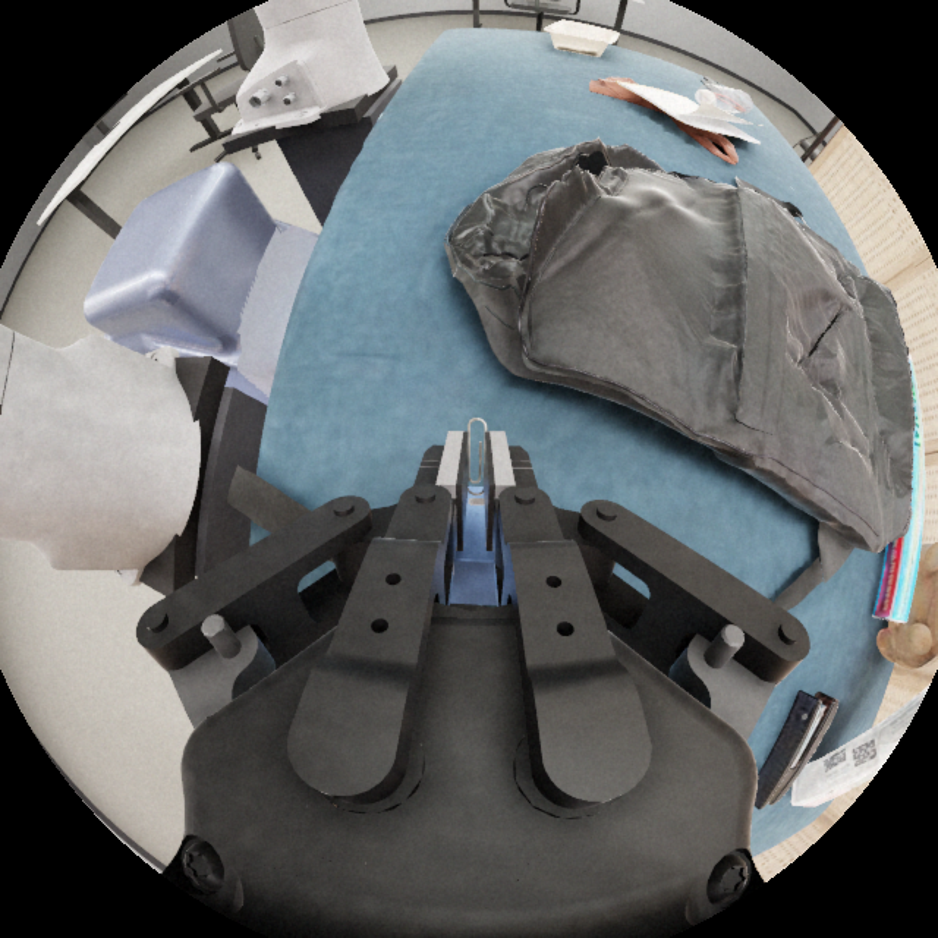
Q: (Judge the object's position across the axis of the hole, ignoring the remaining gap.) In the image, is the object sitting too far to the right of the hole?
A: No
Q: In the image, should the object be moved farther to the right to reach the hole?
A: Yes
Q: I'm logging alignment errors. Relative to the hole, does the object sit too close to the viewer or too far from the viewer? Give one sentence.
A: It sits too close to the viewer.
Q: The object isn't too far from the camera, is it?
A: No, it isn't.
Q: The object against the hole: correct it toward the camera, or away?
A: away
